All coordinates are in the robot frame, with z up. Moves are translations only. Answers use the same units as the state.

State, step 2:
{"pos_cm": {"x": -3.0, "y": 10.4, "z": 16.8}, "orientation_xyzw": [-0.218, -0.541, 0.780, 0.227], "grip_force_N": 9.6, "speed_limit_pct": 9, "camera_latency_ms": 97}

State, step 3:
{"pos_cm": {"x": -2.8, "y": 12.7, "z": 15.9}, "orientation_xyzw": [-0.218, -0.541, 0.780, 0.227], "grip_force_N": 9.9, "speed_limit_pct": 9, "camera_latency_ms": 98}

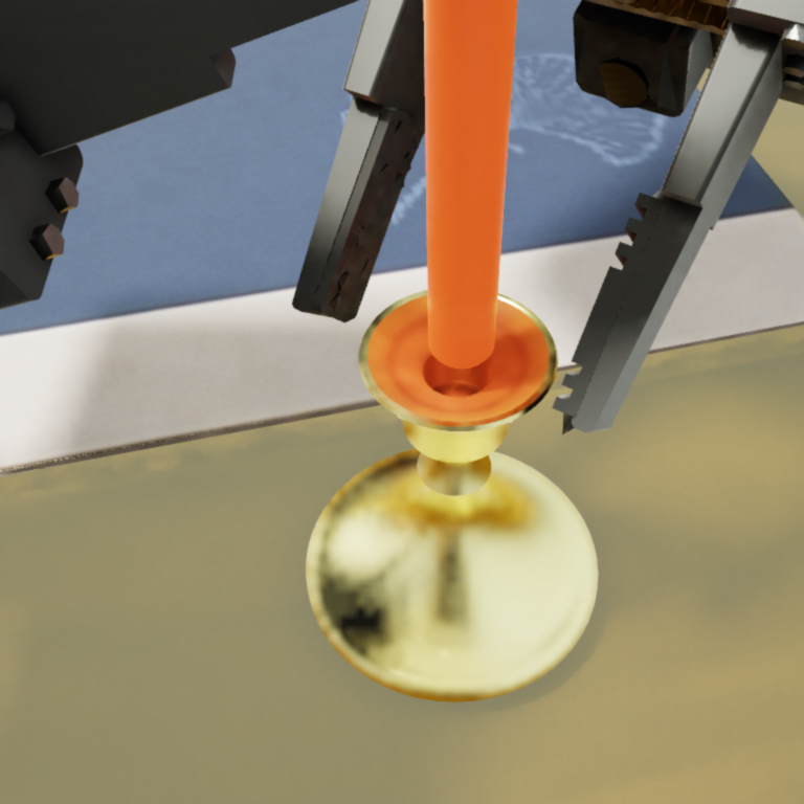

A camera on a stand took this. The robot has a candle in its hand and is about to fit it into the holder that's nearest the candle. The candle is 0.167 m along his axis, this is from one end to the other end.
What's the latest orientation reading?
[-0.218, -0.541, 0.780, 0.227]

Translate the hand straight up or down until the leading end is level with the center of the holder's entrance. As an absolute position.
{"x": -2.8, "y": 12.7, "z": 15.8}

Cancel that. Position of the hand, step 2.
{"x": -3.0, "y": 10.4, "z": 16.8}

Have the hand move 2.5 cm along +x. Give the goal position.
{"x": -0.3, "y": 12.7, "z": 15.9}
